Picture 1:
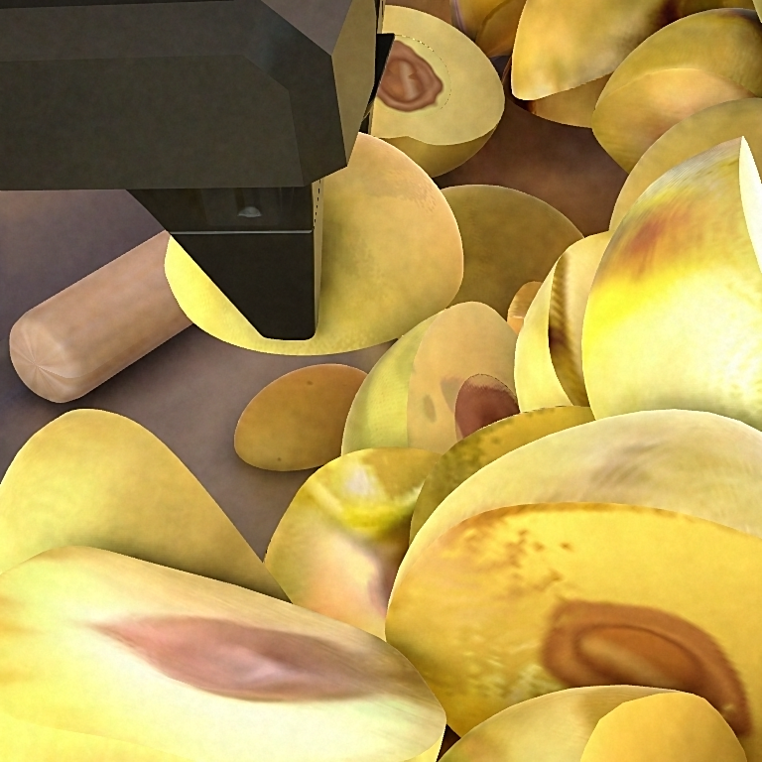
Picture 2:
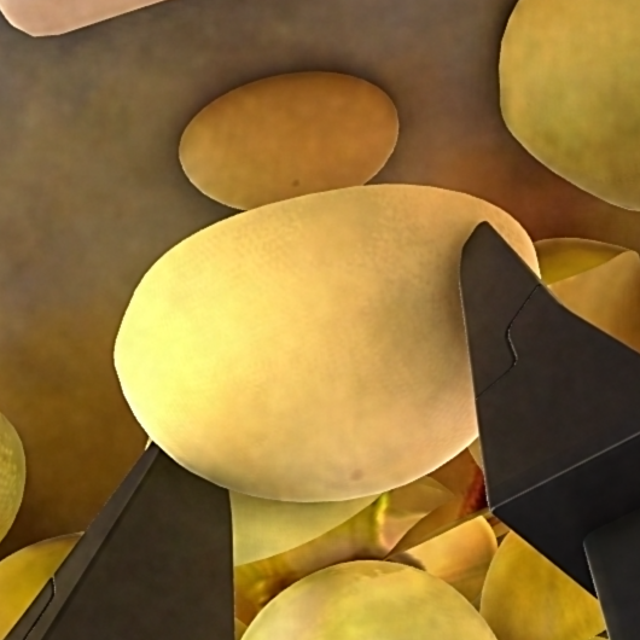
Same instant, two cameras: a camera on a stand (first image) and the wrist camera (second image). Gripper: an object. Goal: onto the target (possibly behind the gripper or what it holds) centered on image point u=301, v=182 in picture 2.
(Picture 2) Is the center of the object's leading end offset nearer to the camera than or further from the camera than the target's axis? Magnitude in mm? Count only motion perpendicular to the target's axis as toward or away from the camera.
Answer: 2.1 mm further

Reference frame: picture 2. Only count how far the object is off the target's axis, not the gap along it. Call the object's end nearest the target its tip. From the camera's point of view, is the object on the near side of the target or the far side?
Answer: The far side.

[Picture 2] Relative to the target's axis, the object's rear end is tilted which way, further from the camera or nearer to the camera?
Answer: Further

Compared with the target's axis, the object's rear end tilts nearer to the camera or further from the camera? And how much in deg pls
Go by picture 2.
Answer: 5° further
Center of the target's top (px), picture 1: (313, 382)
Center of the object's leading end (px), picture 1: (317, 268)
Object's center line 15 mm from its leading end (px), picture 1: (323, 210)
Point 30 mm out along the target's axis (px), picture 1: (315, 270)
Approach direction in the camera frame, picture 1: [-0.04, 0.82, 0.57]
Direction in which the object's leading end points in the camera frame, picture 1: [-0.11, 0.78, 0.61]
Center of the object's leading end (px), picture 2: (328, 320)
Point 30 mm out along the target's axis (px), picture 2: (336, 297)
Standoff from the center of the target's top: 32.4 mm
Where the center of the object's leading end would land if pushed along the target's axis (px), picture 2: (291, 194)
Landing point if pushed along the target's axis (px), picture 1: (314, 390)
